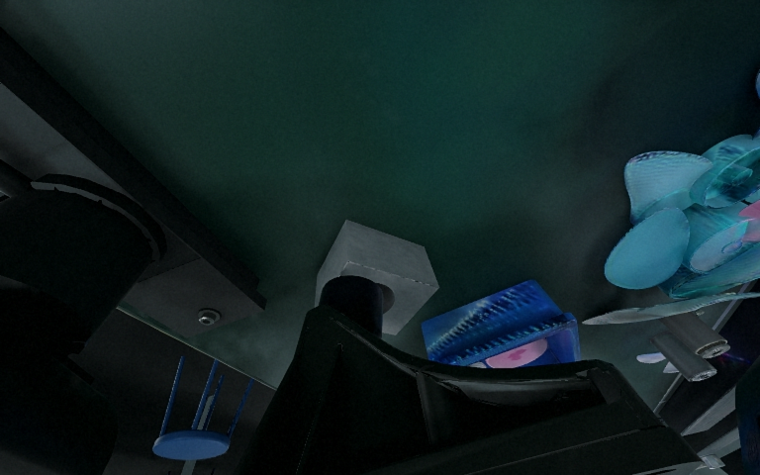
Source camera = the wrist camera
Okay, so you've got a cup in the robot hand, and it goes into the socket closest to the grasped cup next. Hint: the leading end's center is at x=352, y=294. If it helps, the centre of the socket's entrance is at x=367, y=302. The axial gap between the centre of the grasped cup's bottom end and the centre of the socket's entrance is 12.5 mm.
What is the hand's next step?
Tilt the cup's back end 9 degrees to the right and 5 degrees toward the viewer, pivoting on its leading end. Move the cup 9.1 mm to the right and 25.0 mm away from the viewer. Then guide it straight in.
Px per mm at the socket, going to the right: 1.4
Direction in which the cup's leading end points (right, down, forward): [0.04, -0.68, 0.73]
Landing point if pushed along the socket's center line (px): x=351, y=278
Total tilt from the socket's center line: 10 degrees
